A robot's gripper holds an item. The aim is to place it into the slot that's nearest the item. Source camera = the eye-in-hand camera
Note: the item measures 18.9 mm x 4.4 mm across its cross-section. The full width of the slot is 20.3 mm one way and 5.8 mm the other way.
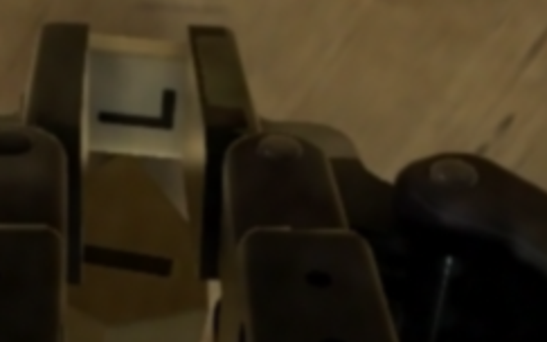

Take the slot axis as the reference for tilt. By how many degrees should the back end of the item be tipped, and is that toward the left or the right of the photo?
8°, toward the right.
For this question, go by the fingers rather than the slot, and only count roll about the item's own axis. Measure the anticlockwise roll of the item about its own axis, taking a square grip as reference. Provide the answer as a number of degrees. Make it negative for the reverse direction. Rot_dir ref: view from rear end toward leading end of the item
-7
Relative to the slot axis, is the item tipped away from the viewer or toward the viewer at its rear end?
toward
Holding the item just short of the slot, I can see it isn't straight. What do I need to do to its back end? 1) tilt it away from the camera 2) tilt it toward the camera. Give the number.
1
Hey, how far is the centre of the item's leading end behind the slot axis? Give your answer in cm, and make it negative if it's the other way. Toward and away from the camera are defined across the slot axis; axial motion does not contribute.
-0.48
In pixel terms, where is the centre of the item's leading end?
[138, 148]
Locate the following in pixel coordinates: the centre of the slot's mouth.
[114, 258]
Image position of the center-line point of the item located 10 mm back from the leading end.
[140, 96]
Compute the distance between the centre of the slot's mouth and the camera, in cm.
18.2 cm
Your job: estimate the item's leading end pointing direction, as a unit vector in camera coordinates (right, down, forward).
[-0.09, 0.80, 0.59]
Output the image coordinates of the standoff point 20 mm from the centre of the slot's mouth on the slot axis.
[136, 156]
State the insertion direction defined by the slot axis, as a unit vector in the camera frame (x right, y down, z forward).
[-0.23, 0.88, 0.42]
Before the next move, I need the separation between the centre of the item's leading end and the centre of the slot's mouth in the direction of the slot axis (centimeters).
2.40
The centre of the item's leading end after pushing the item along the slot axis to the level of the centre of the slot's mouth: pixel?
[111, 274]
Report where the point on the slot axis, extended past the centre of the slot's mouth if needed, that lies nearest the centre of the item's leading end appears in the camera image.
[140, 135]
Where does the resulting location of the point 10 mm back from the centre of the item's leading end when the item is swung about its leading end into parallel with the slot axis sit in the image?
[150, 91]
